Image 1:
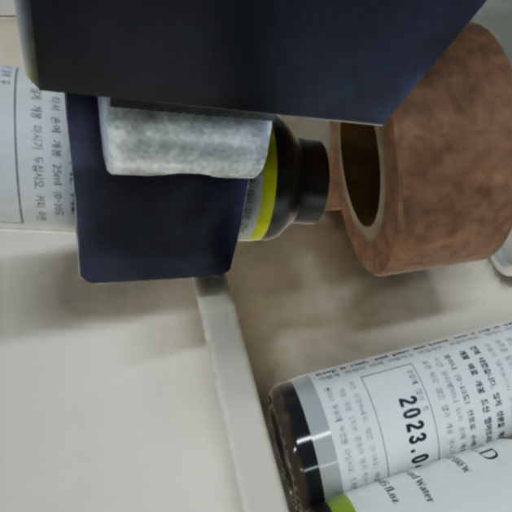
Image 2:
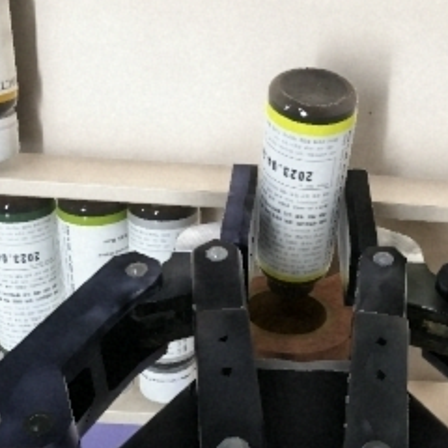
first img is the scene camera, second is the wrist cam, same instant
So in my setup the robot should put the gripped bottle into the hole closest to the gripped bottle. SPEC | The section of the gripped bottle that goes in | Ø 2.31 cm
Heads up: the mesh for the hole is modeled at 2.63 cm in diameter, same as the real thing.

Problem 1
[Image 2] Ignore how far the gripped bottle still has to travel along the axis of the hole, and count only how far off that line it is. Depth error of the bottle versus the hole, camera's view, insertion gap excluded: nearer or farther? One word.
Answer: farther
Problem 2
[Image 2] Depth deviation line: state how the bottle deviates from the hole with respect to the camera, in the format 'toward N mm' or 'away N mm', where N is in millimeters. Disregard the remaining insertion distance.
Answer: away 5.3 mm
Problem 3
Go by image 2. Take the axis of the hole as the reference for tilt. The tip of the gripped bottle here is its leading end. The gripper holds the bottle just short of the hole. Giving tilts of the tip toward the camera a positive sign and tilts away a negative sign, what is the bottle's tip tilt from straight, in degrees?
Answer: -15.0°
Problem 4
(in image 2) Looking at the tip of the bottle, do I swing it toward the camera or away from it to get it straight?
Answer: Toward
